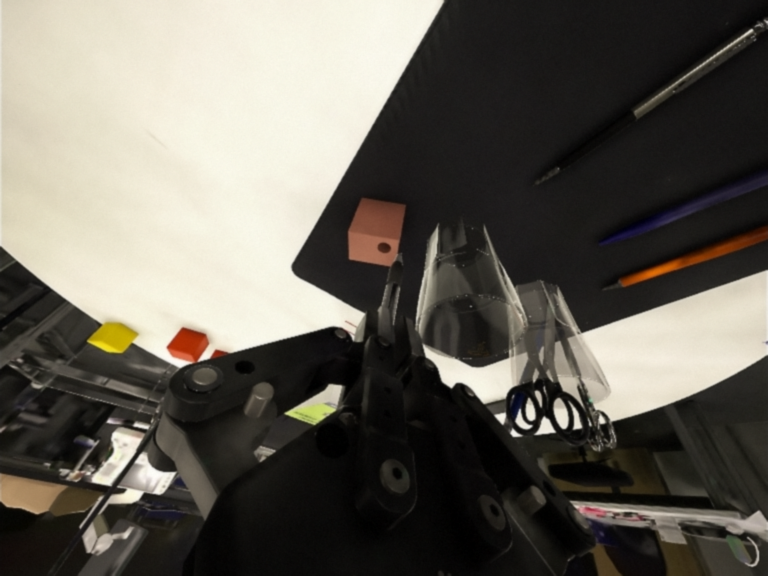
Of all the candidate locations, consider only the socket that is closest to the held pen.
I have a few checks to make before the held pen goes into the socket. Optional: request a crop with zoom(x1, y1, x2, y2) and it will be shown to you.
zoom(360, 190, 460, 290)
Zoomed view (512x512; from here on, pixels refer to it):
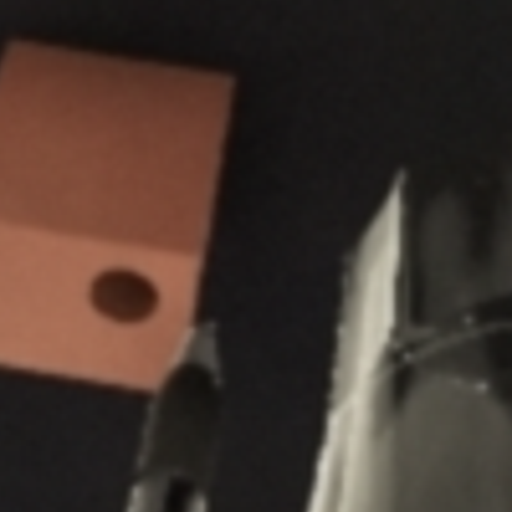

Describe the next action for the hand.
Swing the held pen's back end 5.4° to the far side, pivoting on its leading end. Shift the held pen 14 mm left and 10 mm to the far side. Then guide it straight in.

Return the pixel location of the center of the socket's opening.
[123, 296]

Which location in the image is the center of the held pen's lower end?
[203, 330]

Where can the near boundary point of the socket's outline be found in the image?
[128, 269]

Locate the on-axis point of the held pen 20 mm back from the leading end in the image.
[187, 410]

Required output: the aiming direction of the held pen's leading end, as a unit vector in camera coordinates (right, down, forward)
[0.16, -0.68, 0.72]

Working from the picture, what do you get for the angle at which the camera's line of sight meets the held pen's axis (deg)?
36.2

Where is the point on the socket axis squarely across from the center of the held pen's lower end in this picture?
[108, 359]

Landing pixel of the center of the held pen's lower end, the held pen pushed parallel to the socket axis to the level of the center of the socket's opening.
[214, 267]
